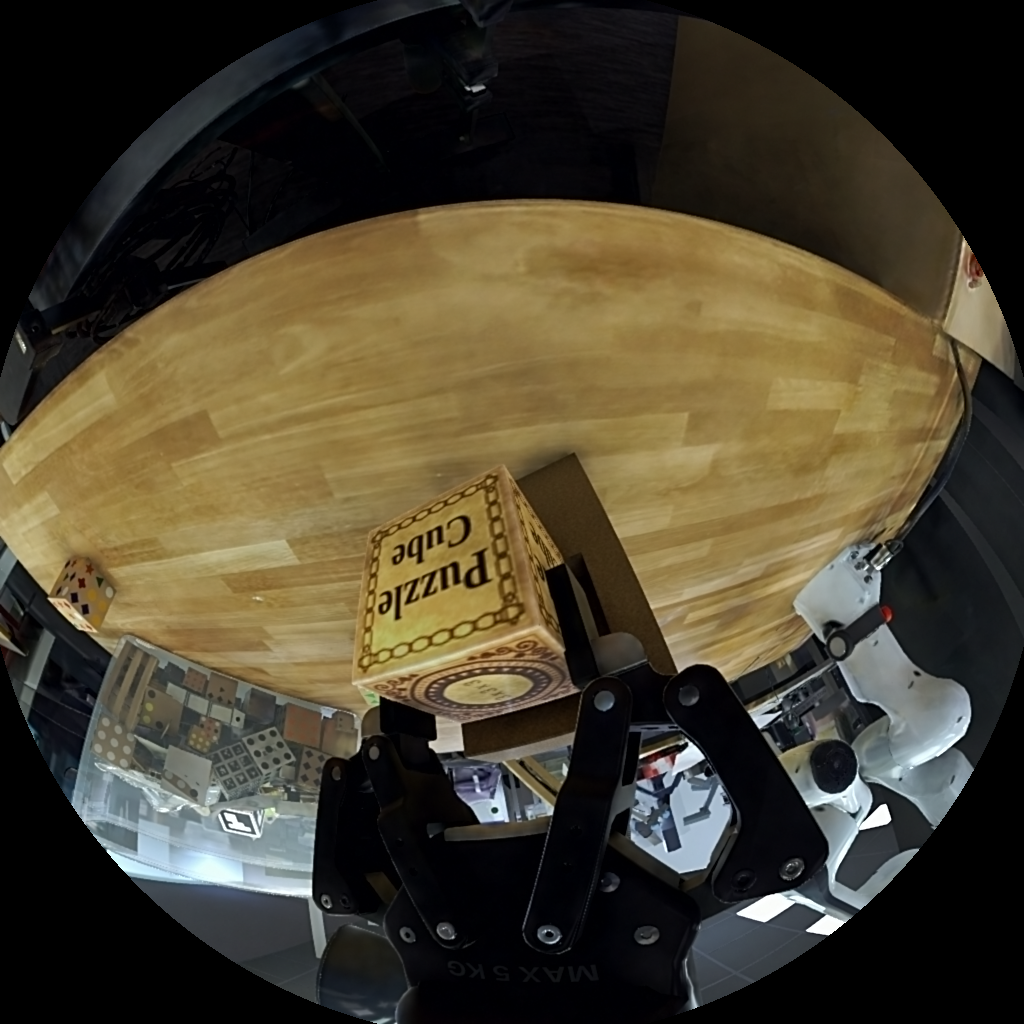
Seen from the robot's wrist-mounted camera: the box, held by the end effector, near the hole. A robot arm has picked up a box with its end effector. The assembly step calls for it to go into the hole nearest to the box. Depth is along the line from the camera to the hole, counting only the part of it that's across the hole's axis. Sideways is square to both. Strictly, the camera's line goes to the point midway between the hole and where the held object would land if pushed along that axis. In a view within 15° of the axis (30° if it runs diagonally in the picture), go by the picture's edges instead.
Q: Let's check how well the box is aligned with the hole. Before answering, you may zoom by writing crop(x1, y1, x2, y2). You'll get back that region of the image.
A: crop(370, 450, 720, 800)
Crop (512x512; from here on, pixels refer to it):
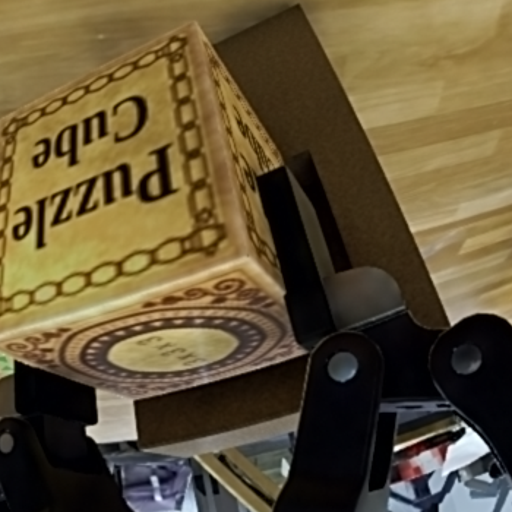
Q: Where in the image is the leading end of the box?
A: (210, 275)
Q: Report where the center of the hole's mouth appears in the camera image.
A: (243, 268)
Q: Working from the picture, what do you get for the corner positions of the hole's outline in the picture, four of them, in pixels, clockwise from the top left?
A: (146, 218), (308, 148), (373, 328), (167, 394)
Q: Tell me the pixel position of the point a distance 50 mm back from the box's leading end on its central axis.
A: (108, 190)
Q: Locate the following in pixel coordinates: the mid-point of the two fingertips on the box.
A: (156, 227)
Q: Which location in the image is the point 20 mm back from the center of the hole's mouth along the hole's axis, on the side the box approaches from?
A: (214, 240)
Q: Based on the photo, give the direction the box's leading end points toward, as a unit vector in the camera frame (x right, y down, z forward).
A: [0.43, 0.61, 0.67]
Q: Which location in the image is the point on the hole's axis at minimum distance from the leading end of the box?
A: (228, 254)
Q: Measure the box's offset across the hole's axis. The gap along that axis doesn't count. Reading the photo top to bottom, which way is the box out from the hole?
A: Toward the bottom
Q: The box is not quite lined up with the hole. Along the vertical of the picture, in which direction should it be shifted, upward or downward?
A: Upward
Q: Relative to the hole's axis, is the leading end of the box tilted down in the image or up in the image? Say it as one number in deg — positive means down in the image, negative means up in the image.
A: -0.2
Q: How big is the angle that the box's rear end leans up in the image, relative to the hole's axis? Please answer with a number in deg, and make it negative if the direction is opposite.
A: -0.2
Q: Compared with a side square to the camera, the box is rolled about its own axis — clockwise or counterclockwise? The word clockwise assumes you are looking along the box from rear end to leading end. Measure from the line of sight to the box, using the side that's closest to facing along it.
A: Clockwise
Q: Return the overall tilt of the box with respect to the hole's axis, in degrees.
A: 0.9°
